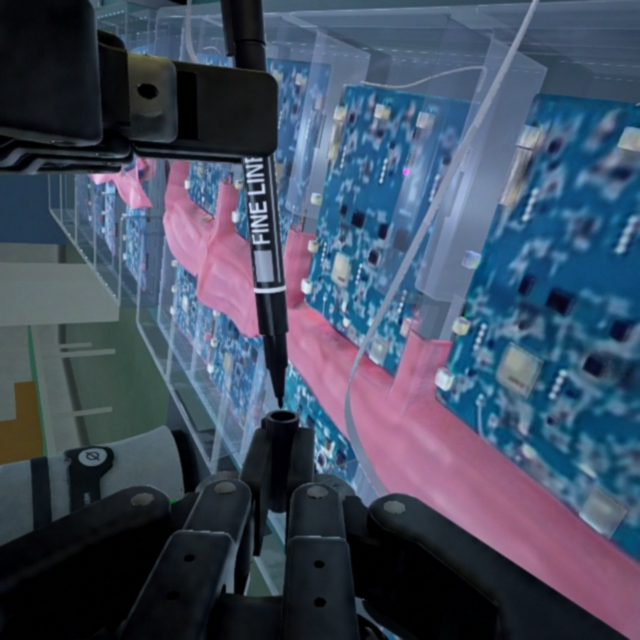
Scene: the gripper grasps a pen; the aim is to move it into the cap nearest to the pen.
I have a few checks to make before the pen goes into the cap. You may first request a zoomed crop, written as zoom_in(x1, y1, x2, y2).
zoom_in(220, 320, 330, 430)
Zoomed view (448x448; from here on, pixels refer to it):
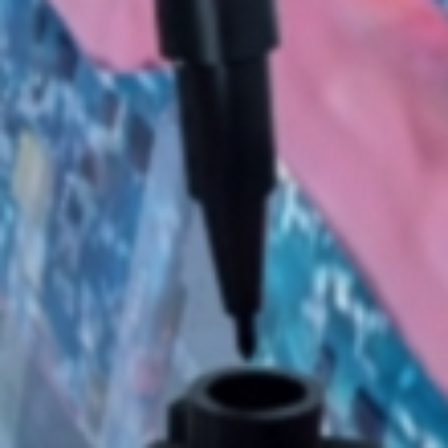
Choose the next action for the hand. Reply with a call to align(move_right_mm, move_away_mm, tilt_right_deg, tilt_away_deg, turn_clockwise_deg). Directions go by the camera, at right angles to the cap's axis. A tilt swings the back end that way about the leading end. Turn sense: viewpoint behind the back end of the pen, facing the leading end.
align(0.8, -4.4, 6, 1, 0)
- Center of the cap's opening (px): (256, 392)
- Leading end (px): (248, 360)
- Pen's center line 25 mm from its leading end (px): (221, 66)
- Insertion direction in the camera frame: [-0.04, 0.98, 0.21]
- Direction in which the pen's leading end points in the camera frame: [0.06, 0.97, 0.24]
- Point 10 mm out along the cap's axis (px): (260, 272)
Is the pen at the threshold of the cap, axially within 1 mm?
Yes
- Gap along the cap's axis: 0.08 cm
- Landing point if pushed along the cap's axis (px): (247, 369)
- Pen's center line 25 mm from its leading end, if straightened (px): (256, 63)
